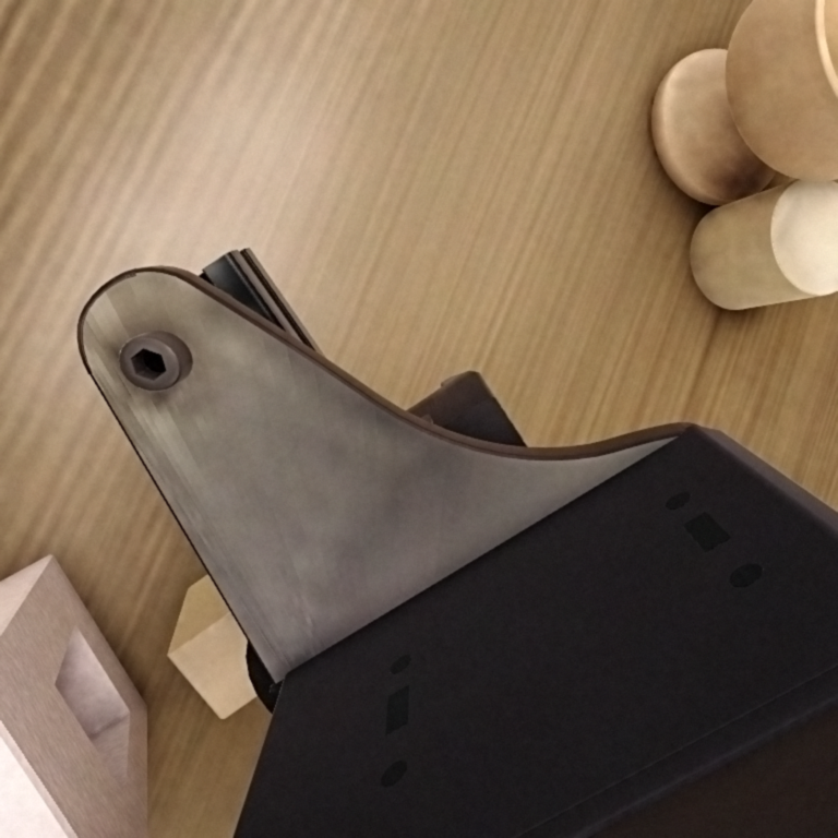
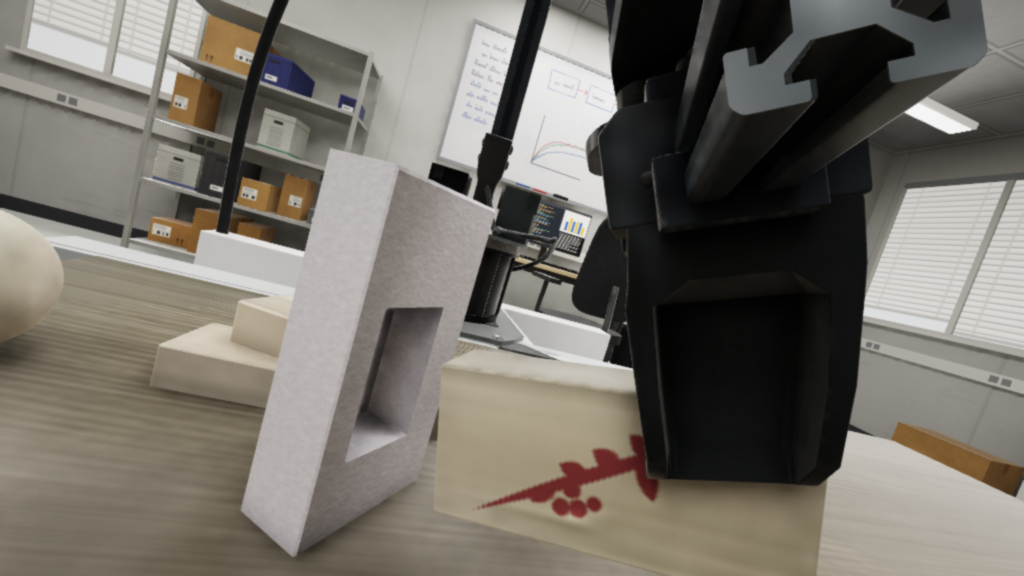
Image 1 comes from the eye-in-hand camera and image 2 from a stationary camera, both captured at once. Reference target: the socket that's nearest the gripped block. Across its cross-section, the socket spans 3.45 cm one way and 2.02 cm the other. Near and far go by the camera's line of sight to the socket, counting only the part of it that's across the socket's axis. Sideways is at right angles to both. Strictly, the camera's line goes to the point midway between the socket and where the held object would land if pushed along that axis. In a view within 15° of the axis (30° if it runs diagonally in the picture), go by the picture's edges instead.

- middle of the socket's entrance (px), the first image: [97, 700]
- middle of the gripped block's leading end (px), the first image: [202, 649]
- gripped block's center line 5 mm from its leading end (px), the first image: [226, 633]
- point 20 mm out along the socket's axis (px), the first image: [205, 634]
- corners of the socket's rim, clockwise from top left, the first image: [75, 623], [130, 711], [125, 795], [54, 684]
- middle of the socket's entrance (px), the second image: [398, 379]
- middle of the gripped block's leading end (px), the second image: [453, 424]
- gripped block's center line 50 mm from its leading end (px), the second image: [725, 479]
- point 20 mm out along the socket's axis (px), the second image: [469, 416]
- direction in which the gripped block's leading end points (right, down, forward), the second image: [-0.95, -0.08, 0.30]
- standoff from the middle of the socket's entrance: 18 mm
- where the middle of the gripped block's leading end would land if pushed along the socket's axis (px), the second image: [387, 388]
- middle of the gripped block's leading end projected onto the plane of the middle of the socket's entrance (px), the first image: [106, 709]
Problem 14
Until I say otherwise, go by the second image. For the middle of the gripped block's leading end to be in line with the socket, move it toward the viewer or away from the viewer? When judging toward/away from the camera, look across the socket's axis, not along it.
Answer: away
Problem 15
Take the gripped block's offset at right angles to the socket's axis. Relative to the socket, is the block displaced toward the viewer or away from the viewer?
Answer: Toward the viewer
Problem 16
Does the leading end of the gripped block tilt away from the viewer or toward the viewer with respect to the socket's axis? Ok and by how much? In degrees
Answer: 0°
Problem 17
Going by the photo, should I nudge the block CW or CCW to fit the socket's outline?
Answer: Nudge it 3° CW.
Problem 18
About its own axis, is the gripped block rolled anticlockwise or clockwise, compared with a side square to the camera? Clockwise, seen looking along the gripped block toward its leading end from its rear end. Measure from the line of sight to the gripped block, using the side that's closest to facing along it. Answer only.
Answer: anticlockwise
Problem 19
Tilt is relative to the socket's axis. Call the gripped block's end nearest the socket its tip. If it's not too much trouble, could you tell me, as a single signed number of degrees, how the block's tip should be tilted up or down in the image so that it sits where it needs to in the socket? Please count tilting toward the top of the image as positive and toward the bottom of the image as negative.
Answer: +15°
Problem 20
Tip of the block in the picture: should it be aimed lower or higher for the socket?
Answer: higher
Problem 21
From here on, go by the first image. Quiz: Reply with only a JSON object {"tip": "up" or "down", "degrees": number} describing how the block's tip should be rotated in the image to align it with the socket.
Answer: {"tip": "up", "degrees": 3}
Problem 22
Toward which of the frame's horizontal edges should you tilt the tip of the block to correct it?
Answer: Toward the top edge
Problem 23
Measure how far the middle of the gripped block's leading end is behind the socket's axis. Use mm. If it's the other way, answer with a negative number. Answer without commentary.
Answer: 3
